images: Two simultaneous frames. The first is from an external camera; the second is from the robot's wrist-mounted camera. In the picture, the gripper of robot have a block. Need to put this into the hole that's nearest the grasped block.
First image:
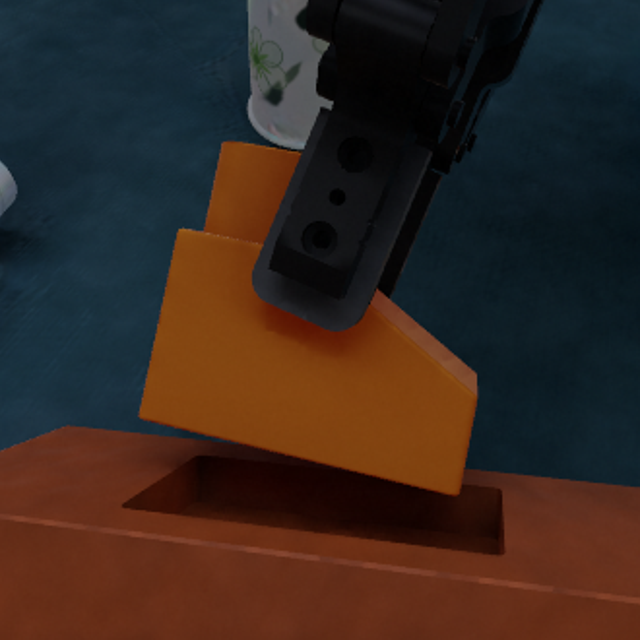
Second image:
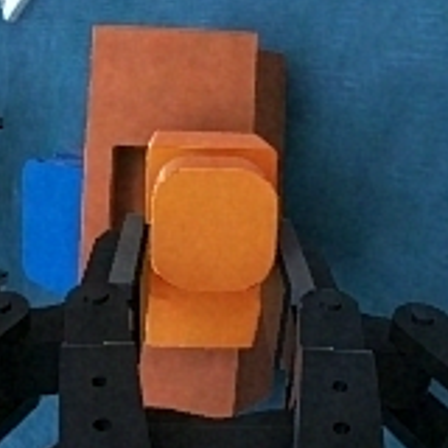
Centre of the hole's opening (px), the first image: (326, 497)
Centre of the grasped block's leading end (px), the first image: (310, 437)
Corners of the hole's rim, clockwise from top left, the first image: (117, 507), (198, 454), (501, 488), (505, 556)
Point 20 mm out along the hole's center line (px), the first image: (333, 390)
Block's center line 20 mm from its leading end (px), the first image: (329, 343)
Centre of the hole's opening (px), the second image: (159, 247)
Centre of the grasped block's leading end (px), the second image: (202, 231)
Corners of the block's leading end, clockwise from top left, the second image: (154, 130), (258, 133), (246, 323), (149, 321)
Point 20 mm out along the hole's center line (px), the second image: (156, 258)
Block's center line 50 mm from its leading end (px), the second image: (209, 288)
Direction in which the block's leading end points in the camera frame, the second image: [0.01, -0.08, 1.00]
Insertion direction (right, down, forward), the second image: [0.02, 0.05, 1.00]
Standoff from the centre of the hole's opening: 7.2 mm
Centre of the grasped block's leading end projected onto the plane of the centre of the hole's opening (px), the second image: (201, 228)
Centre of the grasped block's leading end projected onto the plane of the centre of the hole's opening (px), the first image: (308, 472)

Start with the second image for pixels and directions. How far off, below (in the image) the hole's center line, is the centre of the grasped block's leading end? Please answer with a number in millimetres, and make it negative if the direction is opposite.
-6.2

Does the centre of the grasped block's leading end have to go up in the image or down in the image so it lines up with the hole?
Down

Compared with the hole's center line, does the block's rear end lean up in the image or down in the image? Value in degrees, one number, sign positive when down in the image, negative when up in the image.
8

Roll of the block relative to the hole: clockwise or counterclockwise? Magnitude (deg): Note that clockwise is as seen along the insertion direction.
Counterclockwise, 1 deg

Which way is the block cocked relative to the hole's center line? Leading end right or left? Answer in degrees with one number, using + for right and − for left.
-1

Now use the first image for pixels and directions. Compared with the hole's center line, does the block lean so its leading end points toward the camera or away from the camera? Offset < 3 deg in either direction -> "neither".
neither
